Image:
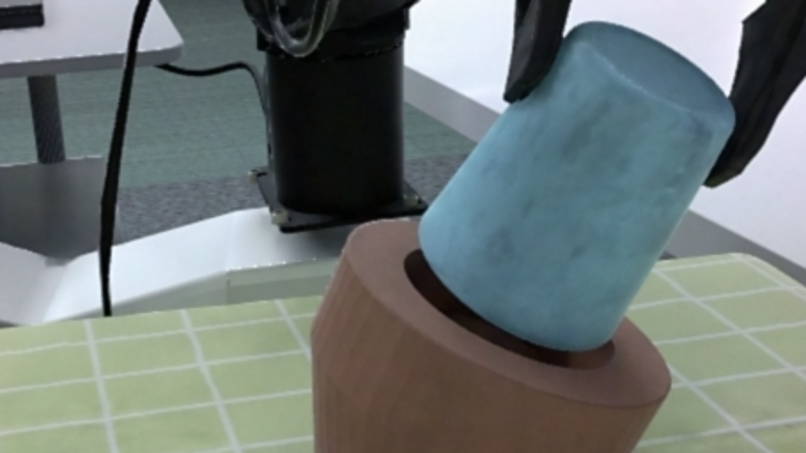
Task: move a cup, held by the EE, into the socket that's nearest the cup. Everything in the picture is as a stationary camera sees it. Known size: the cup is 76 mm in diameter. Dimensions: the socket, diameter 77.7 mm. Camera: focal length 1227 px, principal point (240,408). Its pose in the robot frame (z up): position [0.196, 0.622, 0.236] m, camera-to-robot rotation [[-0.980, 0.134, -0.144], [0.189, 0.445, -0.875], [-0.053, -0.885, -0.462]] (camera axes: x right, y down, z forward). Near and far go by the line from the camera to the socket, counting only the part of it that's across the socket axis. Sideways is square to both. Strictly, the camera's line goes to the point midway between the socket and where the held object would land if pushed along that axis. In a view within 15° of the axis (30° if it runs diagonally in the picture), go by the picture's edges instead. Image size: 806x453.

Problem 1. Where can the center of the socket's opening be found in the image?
(509,304)
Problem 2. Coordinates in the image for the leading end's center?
(517,274)
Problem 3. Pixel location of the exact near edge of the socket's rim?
(490,342)
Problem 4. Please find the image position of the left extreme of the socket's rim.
(406,255)
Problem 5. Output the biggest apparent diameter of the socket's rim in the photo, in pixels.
231
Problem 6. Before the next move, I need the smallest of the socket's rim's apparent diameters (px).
78
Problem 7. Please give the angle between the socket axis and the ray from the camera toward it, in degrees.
70
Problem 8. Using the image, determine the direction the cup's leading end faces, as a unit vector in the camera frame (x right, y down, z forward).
[-0.37, 0.68, 0.64]
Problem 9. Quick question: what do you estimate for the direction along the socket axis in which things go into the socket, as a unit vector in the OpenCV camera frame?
[-0.33, 0.81, 0.49]
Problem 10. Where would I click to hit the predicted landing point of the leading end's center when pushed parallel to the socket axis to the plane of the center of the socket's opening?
(506,294)
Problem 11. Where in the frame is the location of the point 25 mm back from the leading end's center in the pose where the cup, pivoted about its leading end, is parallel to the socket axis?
(550,209)
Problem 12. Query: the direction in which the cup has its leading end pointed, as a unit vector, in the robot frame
[0.36, -0.33, -0.87]
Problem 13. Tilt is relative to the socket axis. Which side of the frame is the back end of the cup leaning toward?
Right
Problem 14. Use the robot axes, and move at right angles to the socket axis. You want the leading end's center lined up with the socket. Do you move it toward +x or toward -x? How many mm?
2.4 mm +x
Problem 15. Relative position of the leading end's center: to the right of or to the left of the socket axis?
Left
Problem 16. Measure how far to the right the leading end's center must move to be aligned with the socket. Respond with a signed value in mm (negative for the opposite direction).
2.4
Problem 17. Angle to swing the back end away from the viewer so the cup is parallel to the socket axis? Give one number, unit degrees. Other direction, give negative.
9
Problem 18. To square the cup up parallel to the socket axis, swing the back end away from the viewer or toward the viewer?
Away
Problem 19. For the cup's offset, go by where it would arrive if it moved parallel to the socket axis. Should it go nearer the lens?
Yes
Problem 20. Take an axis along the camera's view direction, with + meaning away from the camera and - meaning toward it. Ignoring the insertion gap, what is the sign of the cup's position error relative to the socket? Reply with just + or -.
+
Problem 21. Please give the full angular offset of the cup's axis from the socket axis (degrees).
12
